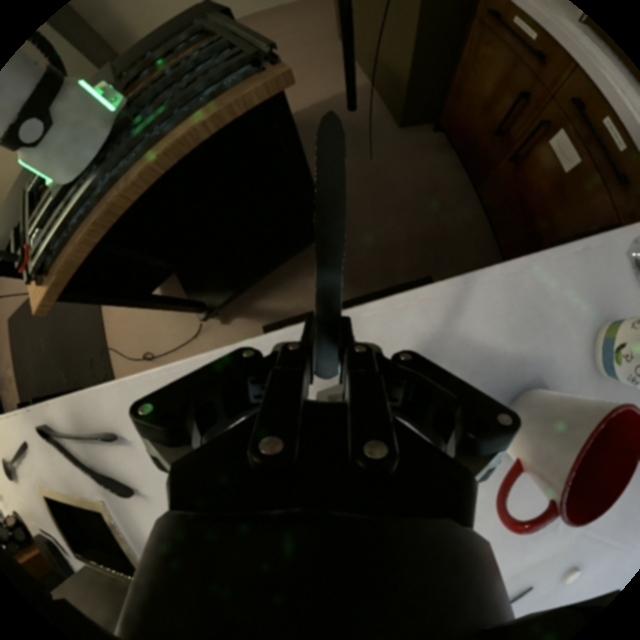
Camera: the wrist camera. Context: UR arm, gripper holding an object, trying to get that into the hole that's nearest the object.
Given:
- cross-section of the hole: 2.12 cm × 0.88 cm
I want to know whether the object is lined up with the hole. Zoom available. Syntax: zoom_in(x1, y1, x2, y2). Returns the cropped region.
zoom_in(240, 270, 400, 430)
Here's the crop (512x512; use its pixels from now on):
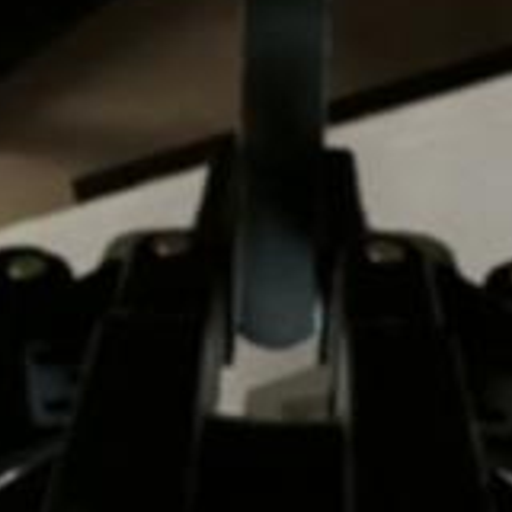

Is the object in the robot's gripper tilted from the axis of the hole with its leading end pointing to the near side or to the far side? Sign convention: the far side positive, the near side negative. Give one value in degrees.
5

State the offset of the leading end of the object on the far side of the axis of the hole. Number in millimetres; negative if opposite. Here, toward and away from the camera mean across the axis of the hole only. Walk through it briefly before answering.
Leading end at (276, 348), hole at (333, 404)
Gap along the axis ≈ 13.4 mm
Pushed straight in, it lands at (287, 409)
Its miss has a component of 1.7 px to the far side
Scale that way ≈ 2.39 px/mm
Offset = 1.7 / 2.39 = 0.7 mm
So: 0.7

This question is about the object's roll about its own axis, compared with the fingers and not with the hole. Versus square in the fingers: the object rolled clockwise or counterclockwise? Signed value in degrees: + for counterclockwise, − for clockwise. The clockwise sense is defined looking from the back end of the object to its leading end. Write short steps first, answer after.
Across its leading end, its midline runs from (250, 350) to (302, 347)
Square in the fingers, that would run from (250, 348) to (303, 349)
So it's rolled about 9° counterclockwise
So: 9

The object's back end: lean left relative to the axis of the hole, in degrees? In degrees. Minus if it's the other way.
-10

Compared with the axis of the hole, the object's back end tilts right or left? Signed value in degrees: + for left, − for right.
-10
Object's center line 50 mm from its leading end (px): (284, 91)
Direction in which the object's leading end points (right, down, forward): [-0.02, 0.96, 0.29]
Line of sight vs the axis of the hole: 62°
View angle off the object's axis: 61°
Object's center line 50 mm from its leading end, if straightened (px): (233, 90)
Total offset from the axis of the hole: 9.1 mm
